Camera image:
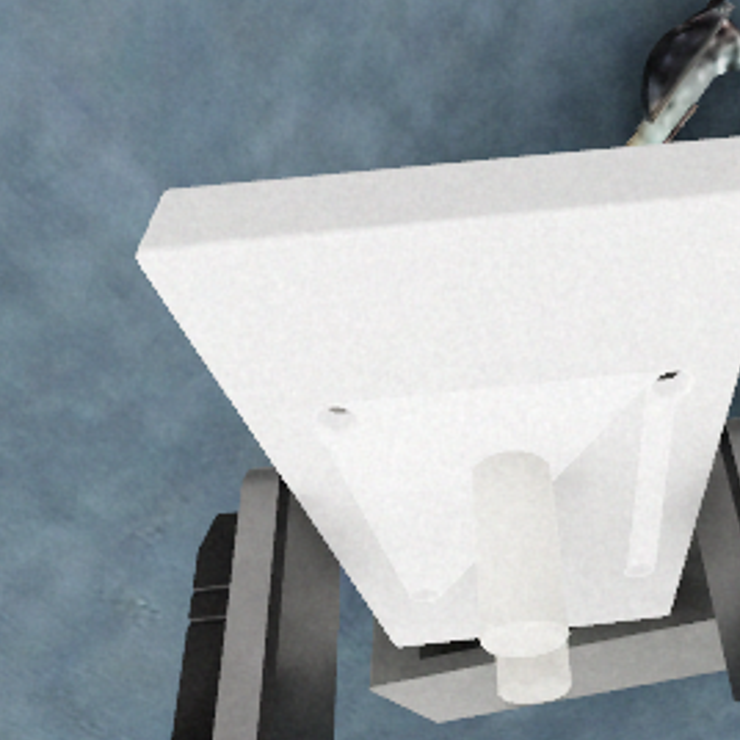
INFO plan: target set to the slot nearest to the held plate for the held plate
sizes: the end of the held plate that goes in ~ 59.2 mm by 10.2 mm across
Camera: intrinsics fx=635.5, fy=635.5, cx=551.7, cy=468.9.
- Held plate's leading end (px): (531, 609)
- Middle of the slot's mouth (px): (540, 609)
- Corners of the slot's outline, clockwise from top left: (420, 612), (664, 558), (675, 607), (418, 659)
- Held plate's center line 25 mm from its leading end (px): (523, 556)
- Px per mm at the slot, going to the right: 4.1
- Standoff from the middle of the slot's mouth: 7.5 mm
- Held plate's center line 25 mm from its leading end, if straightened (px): (491, 563)
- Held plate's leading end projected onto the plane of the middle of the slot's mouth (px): (541, 621)
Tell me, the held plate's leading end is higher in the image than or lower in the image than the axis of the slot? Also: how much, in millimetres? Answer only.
Lower, 2.8 mm
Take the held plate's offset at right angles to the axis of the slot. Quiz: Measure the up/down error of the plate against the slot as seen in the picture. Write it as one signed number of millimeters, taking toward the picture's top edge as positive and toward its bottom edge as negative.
-2.8 mm
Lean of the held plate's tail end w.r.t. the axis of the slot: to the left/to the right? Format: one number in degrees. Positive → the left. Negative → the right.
-14.2
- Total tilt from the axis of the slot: 14.3°
